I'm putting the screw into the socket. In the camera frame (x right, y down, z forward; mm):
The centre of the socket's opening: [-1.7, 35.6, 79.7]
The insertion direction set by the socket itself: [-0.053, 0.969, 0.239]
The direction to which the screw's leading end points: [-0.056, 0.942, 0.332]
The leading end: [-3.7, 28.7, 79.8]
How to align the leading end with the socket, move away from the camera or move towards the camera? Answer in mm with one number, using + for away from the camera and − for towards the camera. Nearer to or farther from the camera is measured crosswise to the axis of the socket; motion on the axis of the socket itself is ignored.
-1.7
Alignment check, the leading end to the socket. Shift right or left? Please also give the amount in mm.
2.4 mm right
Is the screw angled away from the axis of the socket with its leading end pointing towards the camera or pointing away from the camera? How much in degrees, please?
6° away
